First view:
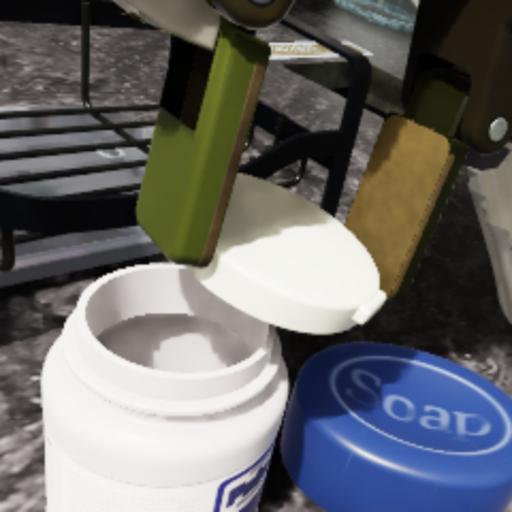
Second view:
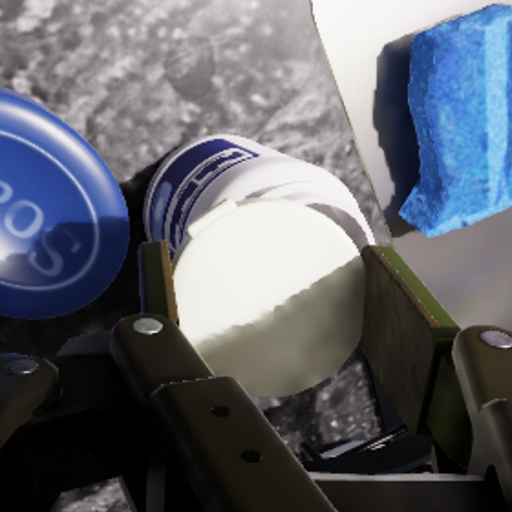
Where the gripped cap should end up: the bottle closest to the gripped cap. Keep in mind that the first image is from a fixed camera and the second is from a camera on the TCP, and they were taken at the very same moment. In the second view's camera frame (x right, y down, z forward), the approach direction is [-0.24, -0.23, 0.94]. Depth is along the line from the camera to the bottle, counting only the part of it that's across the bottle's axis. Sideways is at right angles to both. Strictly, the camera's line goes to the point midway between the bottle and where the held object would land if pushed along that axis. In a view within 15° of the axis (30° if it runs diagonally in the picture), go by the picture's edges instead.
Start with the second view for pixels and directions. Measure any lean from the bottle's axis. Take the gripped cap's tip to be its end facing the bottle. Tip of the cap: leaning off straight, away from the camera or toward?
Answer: Away

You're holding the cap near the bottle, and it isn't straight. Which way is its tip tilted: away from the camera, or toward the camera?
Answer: away

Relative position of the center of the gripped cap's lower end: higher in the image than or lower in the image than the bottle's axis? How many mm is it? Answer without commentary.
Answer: Lower, 10 mm

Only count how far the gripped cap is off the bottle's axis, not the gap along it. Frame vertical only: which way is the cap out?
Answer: Toward the bottom

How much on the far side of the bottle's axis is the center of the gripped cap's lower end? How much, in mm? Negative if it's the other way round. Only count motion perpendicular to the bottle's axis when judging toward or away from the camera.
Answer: -14

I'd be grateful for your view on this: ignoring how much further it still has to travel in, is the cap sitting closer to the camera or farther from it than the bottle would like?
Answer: closer
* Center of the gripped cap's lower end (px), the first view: [272, 262]
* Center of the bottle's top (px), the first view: [182, 315]
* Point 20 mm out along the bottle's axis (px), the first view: [192, 228]
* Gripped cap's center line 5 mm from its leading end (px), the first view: [282, 243]
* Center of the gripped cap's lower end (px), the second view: [262, 292]
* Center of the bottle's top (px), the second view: [308, 271]
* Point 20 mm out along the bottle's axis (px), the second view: [352, 300]
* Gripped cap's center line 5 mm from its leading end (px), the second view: [266, 299]
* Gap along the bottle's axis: 11 mm
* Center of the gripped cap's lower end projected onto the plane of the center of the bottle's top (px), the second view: [242, 276]
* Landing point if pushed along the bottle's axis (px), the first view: [263, 306]
